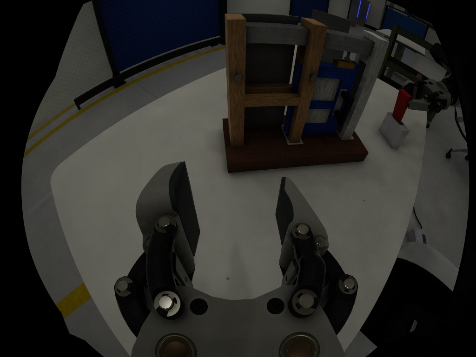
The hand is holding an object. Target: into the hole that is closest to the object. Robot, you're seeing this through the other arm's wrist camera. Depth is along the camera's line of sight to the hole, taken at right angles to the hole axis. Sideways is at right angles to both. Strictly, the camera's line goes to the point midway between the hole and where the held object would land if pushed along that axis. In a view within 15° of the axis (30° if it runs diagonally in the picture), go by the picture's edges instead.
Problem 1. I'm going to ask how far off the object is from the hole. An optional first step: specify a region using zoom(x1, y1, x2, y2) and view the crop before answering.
zoom(340, 60, 440, 160)
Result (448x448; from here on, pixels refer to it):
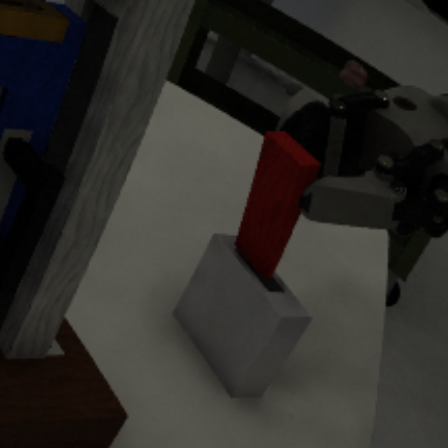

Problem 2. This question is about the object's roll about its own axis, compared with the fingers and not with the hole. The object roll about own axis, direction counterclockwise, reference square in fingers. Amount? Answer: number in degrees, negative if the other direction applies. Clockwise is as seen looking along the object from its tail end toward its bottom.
6

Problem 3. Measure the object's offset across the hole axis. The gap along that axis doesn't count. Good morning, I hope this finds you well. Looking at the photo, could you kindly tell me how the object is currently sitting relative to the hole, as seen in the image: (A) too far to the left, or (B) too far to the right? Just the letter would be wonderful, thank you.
A

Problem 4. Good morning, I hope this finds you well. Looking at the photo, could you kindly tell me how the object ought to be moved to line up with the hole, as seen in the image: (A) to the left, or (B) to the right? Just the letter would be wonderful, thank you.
B

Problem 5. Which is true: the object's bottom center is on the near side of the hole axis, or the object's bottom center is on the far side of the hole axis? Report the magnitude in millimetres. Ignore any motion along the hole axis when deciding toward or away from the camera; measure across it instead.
Hard to tell from this view: somewhere between 1 mm to the near side and 11 mm to the far side. A closer look or another angle would help.

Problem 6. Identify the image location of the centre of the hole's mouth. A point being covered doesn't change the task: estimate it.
(259, 270)

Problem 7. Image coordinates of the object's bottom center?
(252, 262)

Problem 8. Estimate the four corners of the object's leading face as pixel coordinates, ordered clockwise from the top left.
(233, 244), (240, 244), (272, 279), (264, 280)

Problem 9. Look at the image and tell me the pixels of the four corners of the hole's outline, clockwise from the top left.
(233, 248), (250, 250), (286, 293), (268, 291)

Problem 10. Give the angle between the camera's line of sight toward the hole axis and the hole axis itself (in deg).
66

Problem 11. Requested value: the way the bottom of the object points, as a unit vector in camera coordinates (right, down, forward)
[0.17, 0.58, 0.79]

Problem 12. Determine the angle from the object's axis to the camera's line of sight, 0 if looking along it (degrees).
59

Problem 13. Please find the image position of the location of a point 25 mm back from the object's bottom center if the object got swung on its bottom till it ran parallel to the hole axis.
(273, 222)

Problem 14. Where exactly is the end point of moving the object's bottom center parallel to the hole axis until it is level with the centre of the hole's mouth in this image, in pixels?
(251, 263)
